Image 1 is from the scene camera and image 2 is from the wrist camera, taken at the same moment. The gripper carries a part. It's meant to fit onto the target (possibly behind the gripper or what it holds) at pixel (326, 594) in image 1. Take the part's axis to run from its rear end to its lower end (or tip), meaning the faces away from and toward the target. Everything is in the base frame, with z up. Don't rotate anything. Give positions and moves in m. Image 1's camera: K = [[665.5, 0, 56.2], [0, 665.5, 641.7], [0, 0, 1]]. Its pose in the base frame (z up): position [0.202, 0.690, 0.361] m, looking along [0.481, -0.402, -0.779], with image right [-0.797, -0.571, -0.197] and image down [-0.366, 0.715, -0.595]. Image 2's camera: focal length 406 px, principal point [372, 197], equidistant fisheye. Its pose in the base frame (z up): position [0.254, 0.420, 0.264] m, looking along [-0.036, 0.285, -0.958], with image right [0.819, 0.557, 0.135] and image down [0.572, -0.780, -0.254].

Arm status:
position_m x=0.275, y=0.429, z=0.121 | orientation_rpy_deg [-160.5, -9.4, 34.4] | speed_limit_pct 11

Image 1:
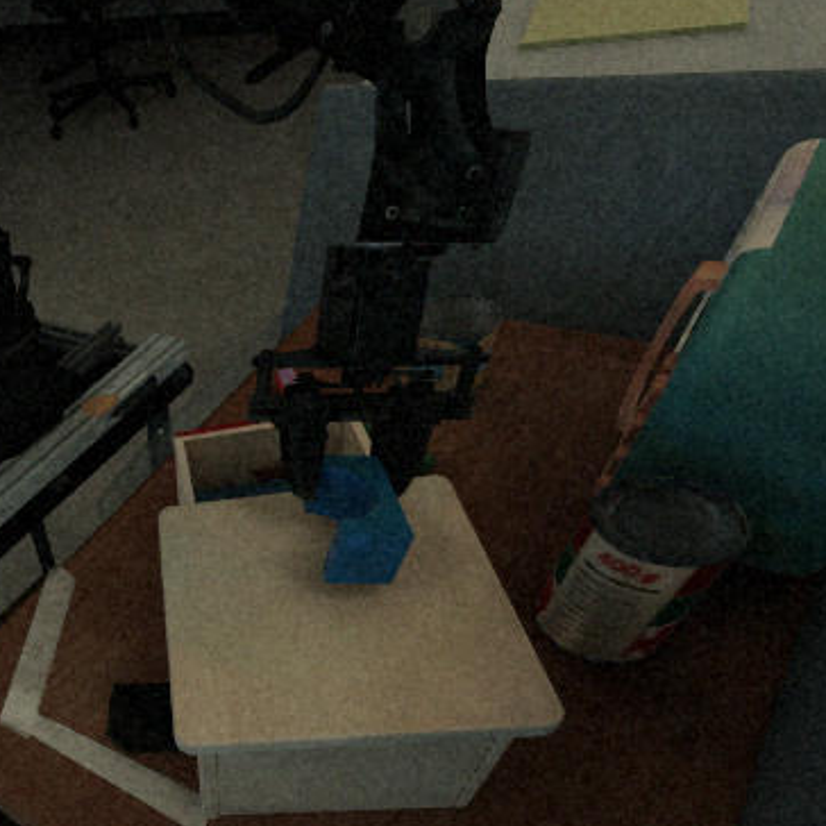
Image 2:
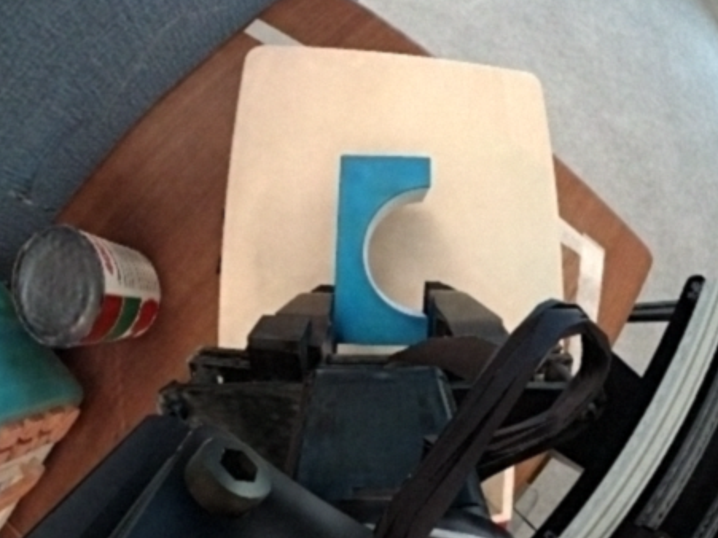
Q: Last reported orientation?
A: [-160.5, -9.4, 34.4]

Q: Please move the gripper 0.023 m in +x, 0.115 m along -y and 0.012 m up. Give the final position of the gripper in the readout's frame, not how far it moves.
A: x=0.298, y=0.314, z=0.133
